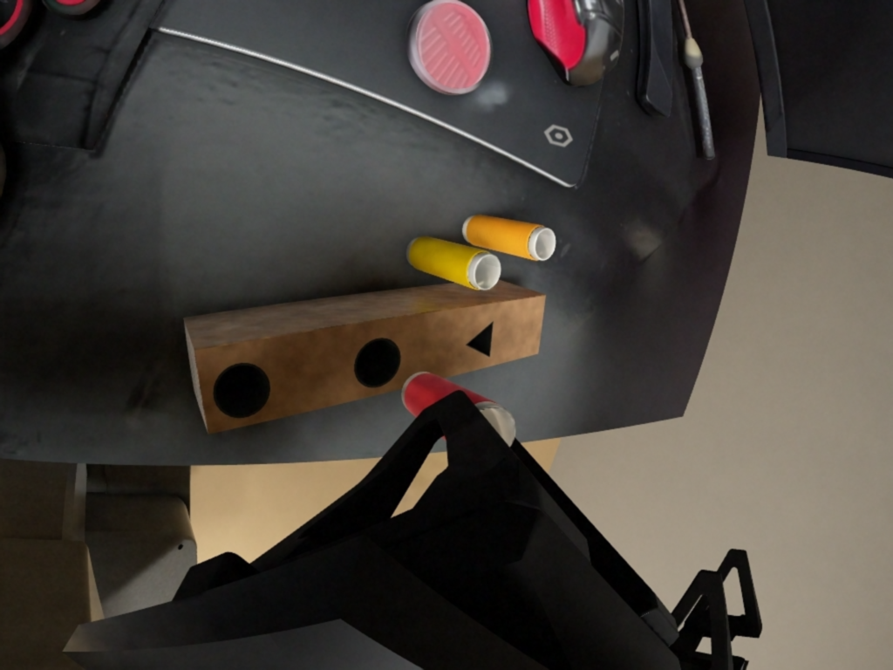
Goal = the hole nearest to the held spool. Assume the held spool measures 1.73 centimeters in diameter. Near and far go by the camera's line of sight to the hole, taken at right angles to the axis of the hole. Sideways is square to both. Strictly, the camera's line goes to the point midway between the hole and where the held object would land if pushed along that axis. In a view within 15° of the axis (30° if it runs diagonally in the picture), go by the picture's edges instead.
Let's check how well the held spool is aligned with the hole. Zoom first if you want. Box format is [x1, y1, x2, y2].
[320, 310, 490, 480]
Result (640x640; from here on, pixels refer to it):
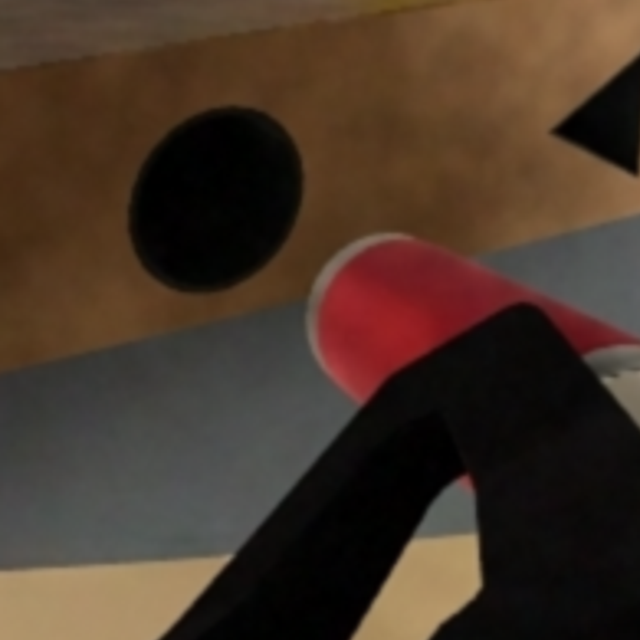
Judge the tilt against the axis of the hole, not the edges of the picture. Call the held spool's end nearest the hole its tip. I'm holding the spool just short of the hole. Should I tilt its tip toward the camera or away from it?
Toward the camera.
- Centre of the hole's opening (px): [218, 201]
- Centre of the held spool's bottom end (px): [384, 314]
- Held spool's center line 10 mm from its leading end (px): [417, 334]
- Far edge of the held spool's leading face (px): [446, 357]
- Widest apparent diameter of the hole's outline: 181 px
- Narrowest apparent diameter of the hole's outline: 145 px
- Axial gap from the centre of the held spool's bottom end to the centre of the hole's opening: 34.7 mm
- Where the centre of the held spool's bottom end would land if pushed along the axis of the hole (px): [221, 197]
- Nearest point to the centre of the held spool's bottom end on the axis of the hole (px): [380, 318]
